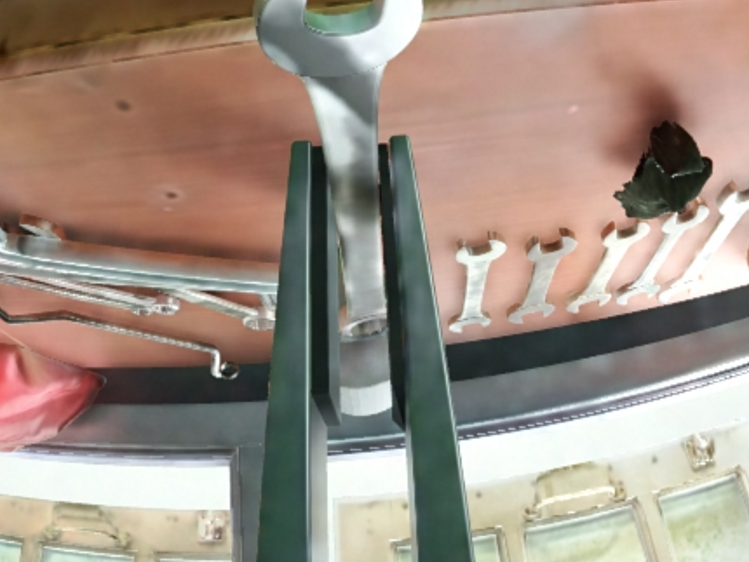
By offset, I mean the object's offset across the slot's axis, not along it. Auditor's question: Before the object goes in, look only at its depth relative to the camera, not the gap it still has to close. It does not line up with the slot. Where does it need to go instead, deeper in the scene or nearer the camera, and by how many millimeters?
Deeper in the scene, 2.6 mm
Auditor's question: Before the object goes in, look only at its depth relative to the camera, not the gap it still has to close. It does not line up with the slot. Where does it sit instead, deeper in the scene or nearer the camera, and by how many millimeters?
Nearer the camera, 2.6 mm
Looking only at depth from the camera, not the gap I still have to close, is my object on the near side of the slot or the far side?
It's on the near side.
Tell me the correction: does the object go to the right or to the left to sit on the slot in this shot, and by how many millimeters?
To the left, 4.0 millimeters
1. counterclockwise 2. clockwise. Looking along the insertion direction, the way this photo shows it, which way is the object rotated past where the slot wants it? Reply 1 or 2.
1
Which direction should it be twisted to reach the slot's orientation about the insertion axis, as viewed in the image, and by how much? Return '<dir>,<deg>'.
clockwise,8
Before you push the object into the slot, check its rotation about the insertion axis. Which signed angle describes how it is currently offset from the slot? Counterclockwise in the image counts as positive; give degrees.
+8°
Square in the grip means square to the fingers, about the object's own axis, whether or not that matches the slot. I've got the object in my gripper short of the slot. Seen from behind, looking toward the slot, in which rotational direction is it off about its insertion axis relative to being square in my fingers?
Counter-clockwise
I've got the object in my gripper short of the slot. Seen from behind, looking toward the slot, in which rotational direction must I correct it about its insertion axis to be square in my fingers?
Clockwise
